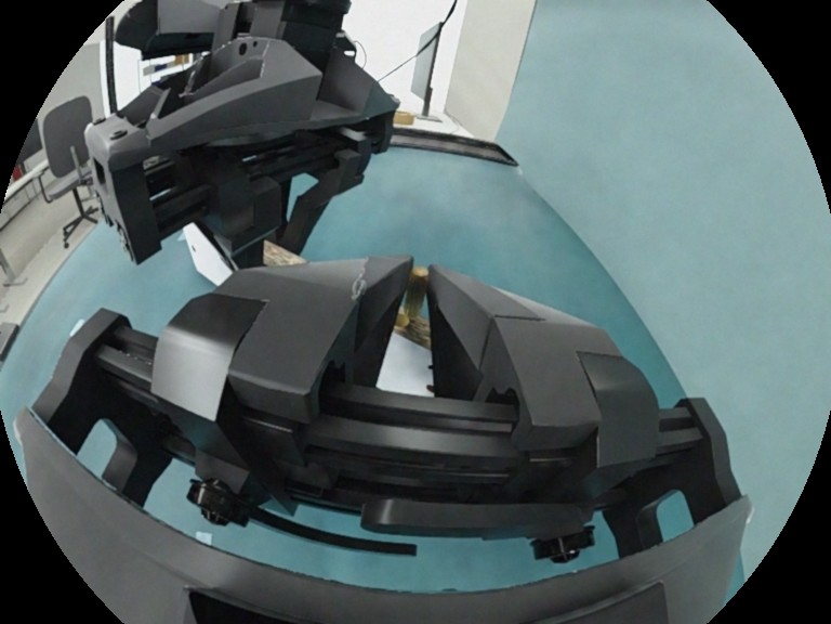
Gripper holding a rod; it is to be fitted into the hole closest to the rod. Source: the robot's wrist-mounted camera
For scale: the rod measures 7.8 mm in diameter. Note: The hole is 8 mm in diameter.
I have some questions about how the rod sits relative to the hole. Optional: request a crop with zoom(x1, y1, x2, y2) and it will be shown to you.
zoom(360, 250, 470, 360)
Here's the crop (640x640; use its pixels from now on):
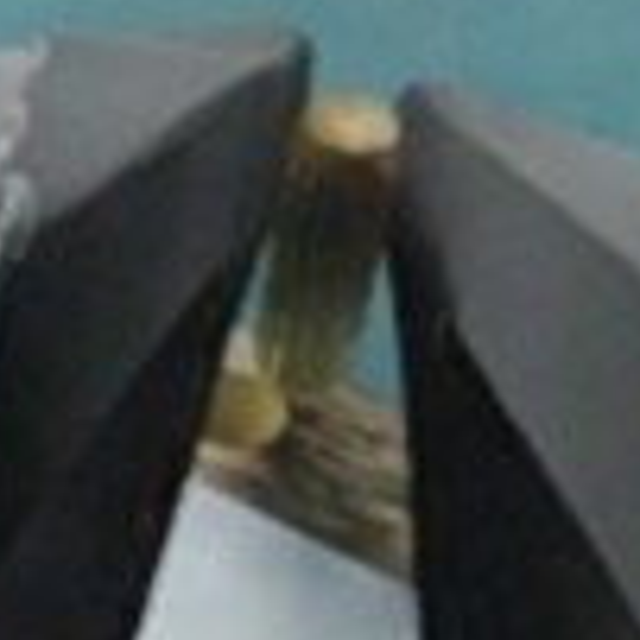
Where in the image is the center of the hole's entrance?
[231, 409]
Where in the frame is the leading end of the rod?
[300, 376]
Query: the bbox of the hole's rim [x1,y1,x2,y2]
[178, 369, 284, 449]
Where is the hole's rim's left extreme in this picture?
[178, 398]
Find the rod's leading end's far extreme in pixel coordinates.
[306, 342]
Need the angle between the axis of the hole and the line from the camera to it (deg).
42
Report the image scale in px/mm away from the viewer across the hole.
9.8
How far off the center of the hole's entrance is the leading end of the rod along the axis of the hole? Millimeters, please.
3 mm
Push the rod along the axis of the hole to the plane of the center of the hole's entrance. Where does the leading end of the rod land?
[293, 405]
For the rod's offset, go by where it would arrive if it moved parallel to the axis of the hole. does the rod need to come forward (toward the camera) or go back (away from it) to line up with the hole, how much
forward, 2 mm
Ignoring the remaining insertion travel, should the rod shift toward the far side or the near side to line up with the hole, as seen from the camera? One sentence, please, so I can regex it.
It should shift toward the near side.
